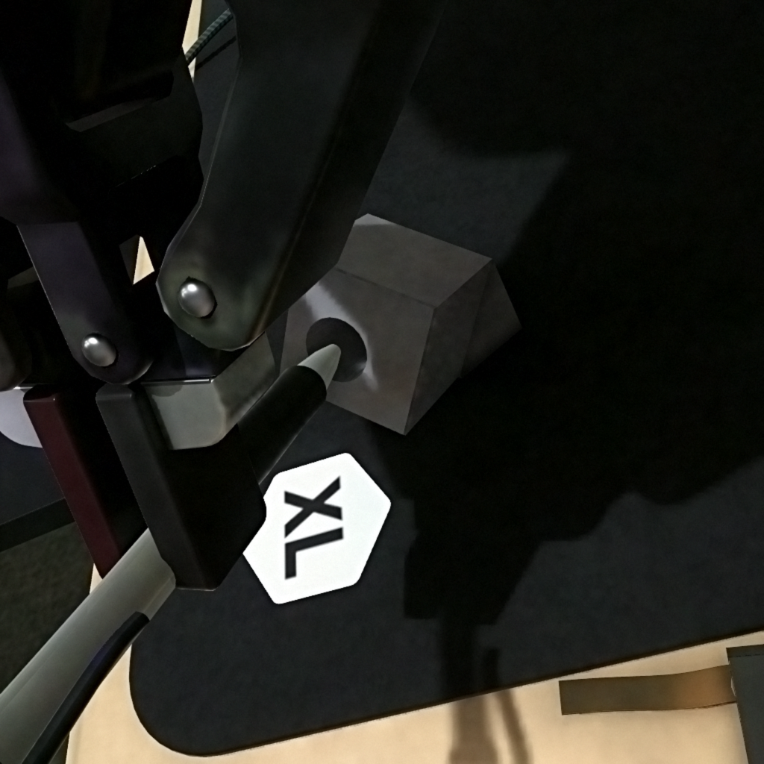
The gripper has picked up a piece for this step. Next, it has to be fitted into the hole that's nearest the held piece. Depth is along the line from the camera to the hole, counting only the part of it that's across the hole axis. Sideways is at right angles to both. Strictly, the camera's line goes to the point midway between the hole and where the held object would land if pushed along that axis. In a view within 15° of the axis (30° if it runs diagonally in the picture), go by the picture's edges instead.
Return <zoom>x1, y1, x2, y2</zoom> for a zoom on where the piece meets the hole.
<zoom>190, 240, 400, 450</zoom>
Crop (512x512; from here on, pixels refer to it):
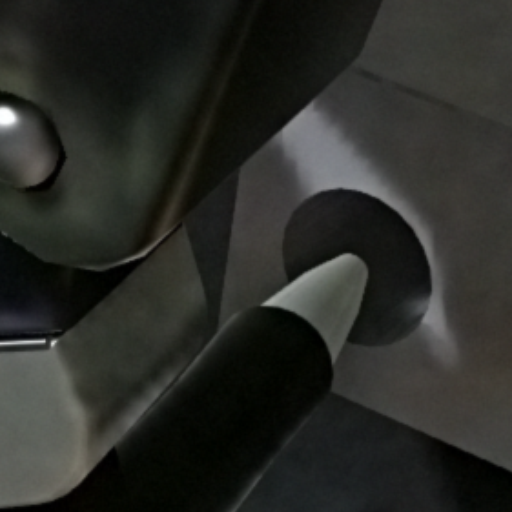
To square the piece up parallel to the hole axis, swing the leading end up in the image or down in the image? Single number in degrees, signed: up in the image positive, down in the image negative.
-7
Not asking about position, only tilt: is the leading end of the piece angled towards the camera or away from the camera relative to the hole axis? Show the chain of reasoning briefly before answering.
If it were straight, the piece would be seen about 38° from end-on
It's seen about 37° from end-on
Its back end leans 38 - 37 = 1° towards the camera, so its leading end points away from the camera
Answer: away
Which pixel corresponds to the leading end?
(351, 270)
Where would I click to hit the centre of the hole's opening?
(355, 268)
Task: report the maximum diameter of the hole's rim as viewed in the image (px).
171
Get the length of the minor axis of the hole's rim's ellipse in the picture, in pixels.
135
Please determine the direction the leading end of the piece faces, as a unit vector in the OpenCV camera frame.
[0.33, -0.49, 0.81]
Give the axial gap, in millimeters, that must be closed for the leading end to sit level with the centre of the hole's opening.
1.0 mm
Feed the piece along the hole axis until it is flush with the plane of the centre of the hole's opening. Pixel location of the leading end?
(356, 266)
